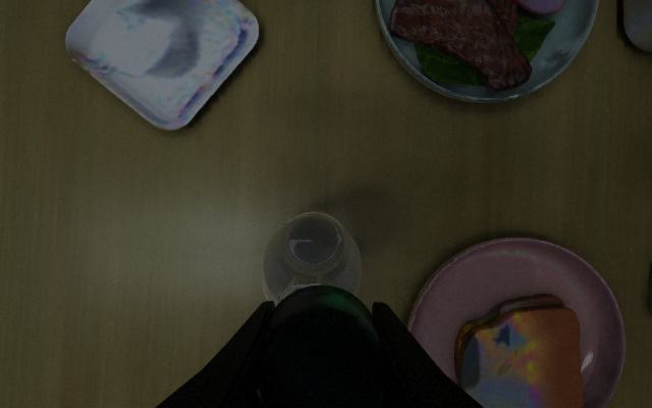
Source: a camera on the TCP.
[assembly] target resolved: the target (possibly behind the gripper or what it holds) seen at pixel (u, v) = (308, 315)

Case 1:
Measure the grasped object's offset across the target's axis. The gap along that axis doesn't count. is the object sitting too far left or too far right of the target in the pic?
too far right
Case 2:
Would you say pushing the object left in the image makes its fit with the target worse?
No
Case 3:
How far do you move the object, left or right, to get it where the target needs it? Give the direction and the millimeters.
4 mm left
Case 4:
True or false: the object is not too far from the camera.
True
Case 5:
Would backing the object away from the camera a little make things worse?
No
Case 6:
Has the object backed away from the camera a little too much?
No
